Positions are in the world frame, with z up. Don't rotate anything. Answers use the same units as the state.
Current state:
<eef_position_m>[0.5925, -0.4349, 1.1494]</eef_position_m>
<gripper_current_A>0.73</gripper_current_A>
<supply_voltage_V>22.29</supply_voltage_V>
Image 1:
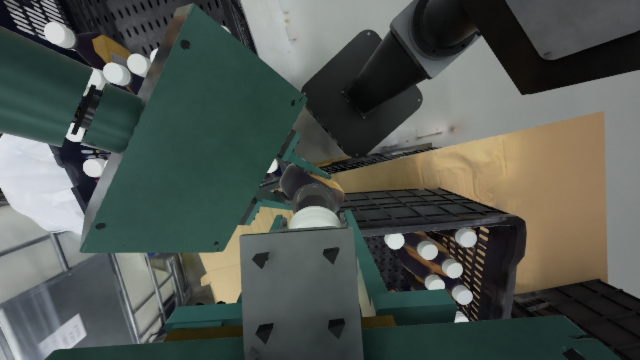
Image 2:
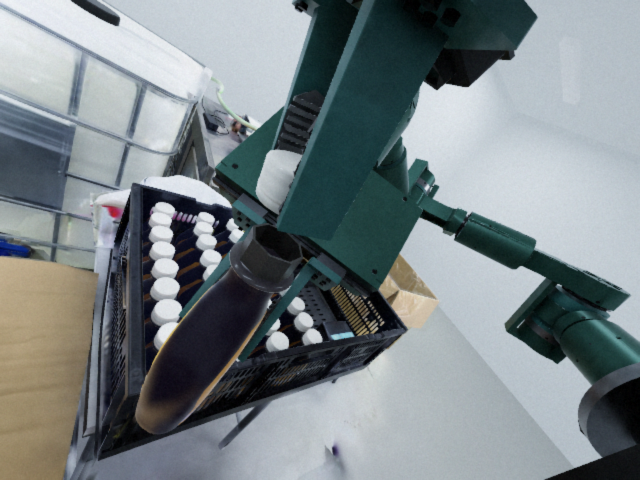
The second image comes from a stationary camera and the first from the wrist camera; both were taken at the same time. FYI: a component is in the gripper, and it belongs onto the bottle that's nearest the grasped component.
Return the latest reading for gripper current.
0.73 A
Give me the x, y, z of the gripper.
[0.5925, -0.4349, 1.1494]
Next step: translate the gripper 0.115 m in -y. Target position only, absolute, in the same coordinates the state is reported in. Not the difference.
[0.5925, -0.5499, 1.1494]
